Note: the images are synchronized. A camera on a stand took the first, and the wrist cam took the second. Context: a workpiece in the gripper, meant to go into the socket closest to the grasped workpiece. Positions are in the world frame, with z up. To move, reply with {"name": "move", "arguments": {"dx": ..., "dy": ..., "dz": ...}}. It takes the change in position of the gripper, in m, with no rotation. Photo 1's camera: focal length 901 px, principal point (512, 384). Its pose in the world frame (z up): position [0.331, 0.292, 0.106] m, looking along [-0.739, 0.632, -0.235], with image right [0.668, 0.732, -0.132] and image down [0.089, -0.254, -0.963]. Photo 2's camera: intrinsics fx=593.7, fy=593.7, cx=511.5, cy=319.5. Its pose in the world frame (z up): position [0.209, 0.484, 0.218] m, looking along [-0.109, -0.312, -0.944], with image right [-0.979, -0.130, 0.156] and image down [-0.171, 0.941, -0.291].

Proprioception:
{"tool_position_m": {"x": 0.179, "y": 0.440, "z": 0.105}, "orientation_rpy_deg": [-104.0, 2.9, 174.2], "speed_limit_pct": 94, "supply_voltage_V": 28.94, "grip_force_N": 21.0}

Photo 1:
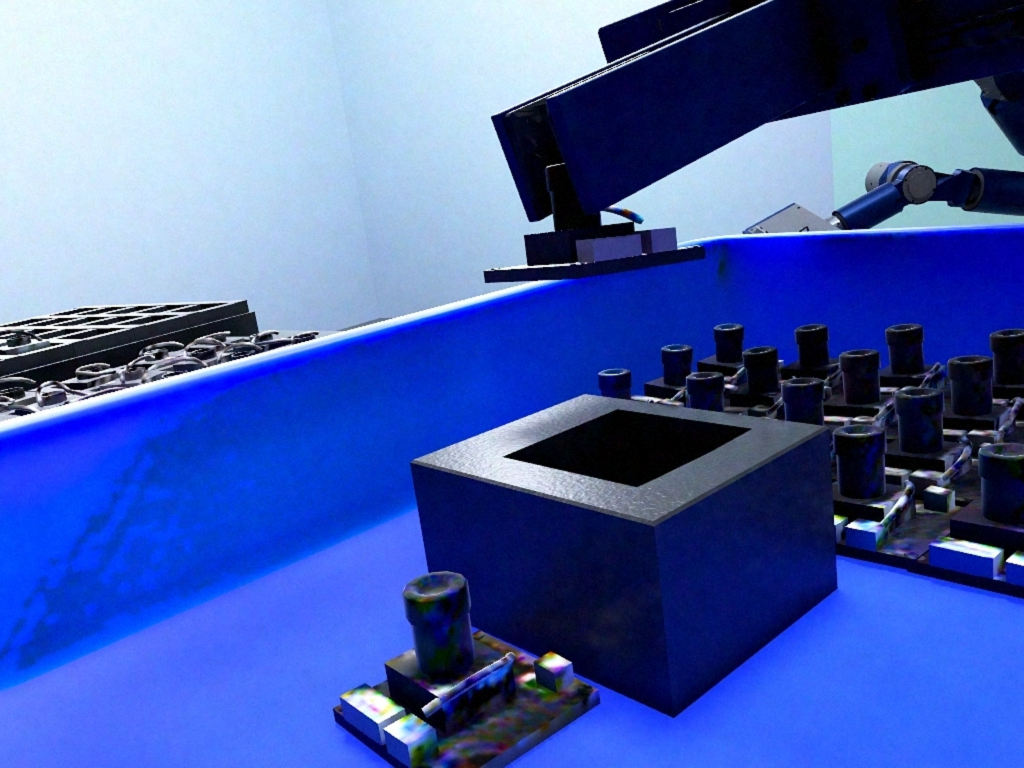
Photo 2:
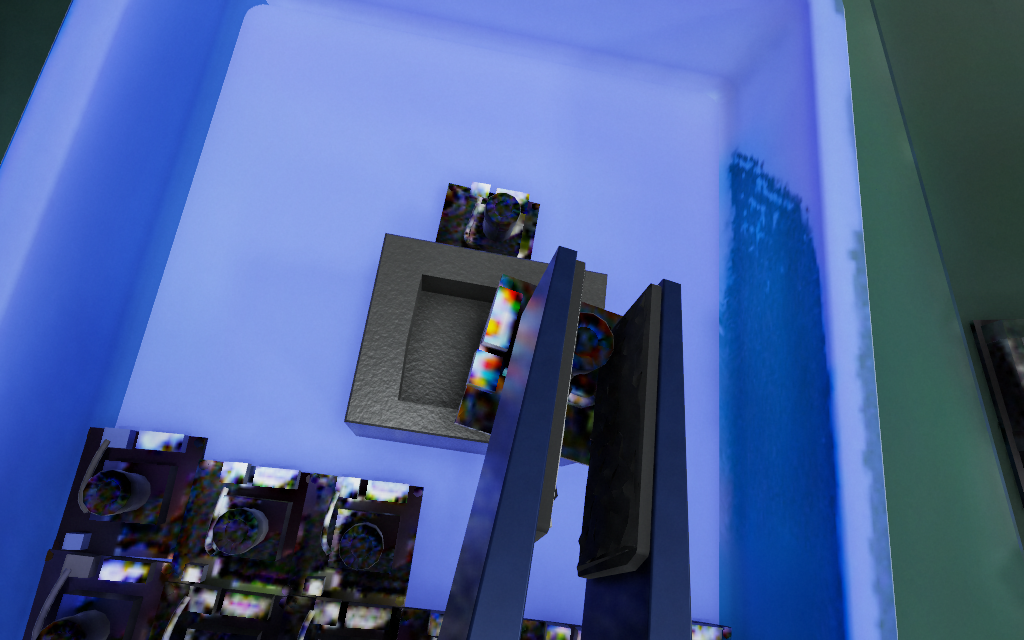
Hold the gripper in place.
{"name": "move", "arguments": {"dx": 0.000, "dy": 0.000, "dz": 0.000}}
